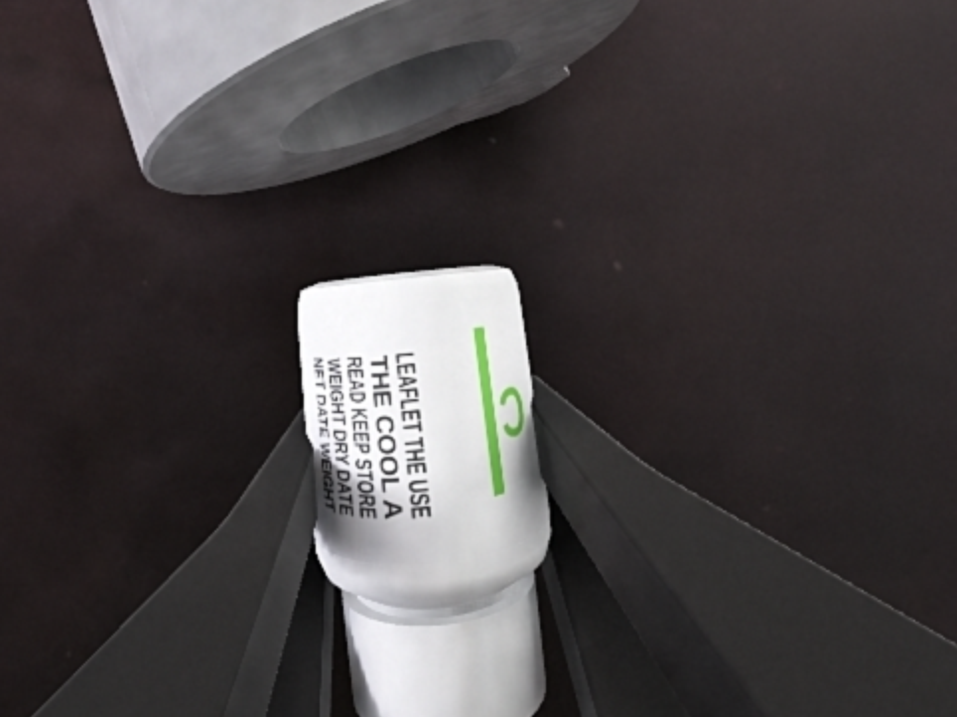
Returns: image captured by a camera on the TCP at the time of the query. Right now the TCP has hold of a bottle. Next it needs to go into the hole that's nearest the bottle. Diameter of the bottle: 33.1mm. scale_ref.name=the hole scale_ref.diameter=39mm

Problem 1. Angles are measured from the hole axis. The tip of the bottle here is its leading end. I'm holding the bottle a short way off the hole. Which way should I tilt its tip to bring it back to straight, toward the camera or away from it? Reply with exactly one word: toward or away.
toward
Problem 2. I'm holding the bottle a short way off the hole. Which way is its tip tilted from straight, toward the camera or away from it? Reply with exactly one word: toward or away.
away
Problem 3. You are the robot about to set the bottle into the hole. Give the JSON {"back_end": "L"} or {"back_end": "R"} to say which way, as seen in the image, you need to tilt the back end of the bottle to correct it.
{"back_end": "R"}
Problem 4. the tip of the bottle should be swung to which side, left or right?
left
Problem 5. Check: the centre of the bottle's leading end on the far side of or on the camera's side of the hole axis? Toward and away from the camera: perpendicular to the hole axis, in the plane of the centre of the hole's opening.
Far side
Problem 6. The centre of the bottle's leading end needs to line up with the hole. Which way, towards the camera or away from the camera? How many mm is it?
Towards, 3.8 mm
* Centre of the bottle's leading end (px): (404, 275)
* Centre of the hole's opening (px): (400, 102)
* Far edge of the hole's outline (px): (405, 127)
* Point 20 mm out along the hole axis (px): (448, 224)
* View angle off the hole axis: 76°
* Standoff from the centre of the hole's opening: 24.5 mm
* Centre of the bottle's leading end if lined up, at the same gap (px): (460, 253)
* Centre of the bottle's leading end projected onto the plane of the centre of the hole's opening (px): (349, 128)
